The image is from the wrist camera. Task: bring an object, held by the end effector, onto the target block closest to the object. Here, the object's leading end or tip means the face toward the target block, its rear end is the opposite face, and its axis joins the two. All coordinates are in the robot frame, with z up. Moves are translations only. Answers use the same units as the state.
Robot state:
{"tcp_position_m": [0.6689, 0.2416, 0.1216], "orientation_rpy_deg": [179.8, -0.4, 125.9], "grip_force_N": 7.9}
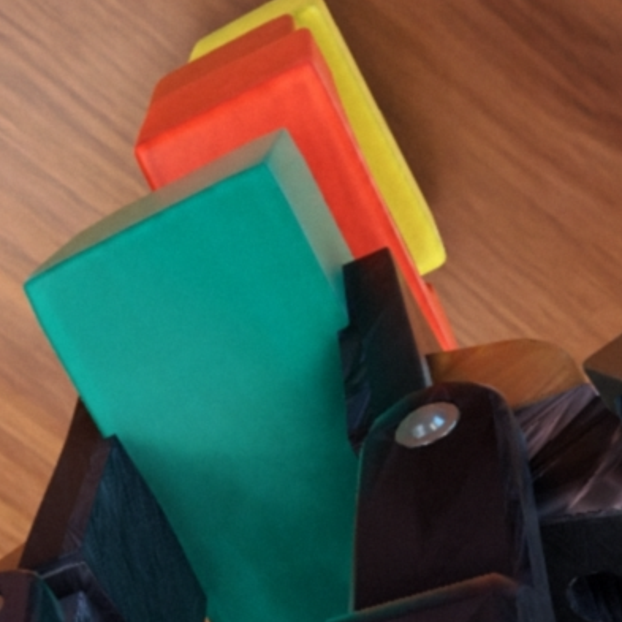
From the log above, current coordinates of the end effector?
[0.6689, 0.2416, 0.1216]

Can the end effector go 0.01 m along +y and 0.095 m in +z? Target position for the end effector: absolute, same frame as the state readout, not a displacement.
[0.6689, 0.2516, 0.2166]
